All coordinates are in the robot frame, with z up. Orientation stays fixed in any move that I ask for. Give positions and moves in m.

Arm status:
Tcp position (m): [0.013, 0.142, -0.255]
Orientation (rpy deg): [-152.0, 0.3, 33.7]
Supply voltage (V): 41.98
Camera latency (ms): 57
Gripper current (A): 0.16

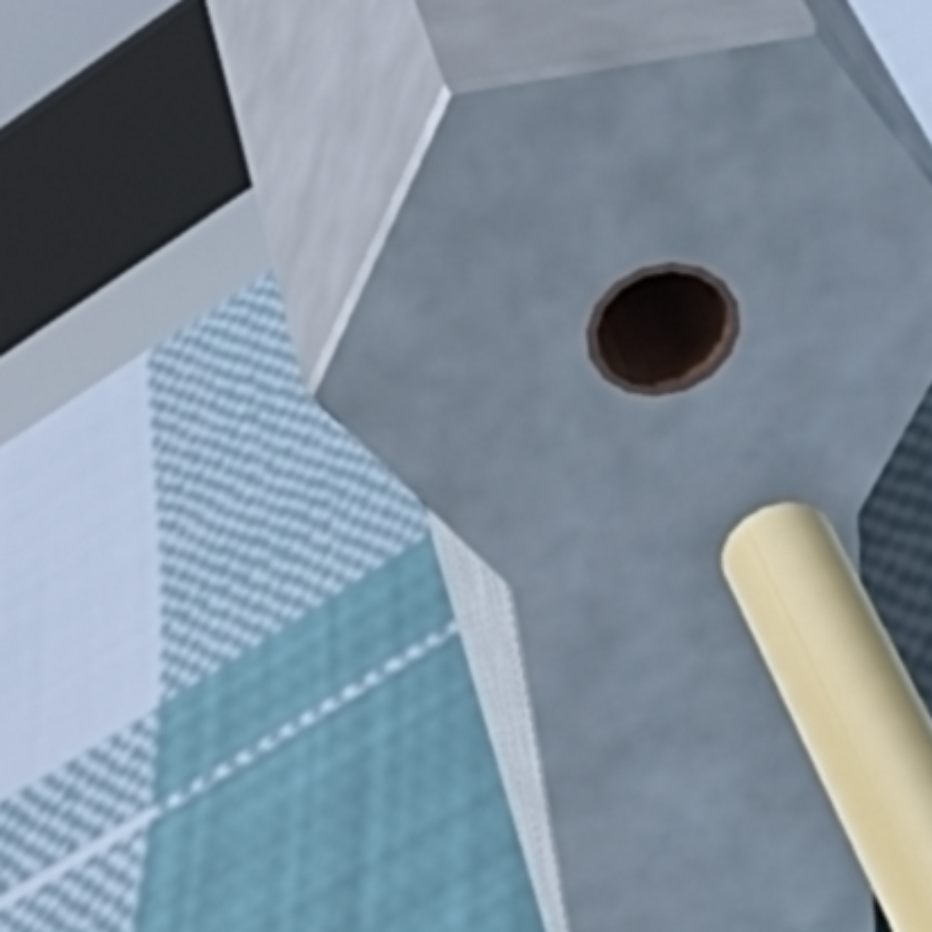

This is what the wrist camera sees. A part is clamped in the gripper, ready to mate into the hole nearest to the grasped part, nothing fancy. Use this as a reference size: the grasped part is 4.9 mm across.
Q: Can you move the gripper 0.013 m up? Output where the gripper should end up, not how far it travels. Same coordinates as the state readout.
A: [0.013, 0.142, -0.242]
